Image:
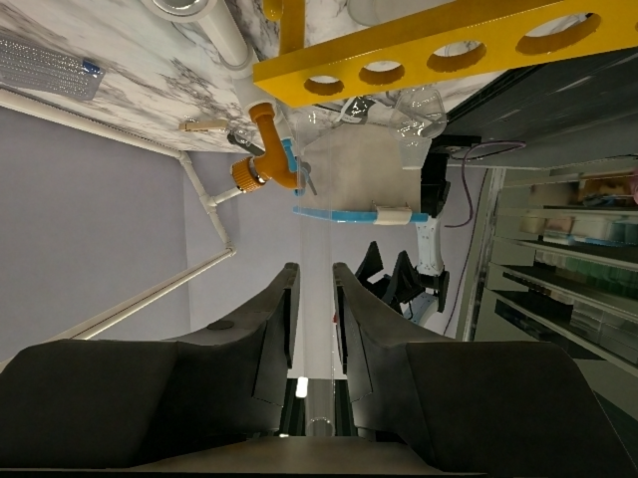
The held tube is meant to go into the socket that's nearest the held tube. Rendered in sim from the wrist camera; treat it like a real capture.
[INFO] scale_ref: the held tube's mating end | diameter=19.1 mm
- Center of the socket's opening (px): (324,86)
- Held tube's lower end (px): (312,111)
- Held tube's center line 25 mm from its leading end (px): (313,156)
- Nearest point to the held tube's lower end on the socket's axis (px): (322,111)
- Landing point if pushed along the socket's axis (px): (313,86)
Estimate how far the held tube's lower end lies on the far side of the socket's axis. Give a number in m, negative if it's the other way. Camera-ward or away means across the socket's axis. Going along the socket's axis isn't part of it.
0.0006
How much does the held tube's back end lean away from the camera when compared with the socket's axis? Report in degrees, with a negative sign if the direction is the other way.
-2
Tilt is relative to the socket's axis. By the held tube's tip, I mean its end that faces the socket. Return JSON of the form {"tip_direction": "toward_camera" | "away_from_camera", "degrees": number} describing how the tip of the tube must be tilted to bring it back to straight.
{"tip_direction": "toward_camera", "degrees": 2}
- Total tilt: 4°
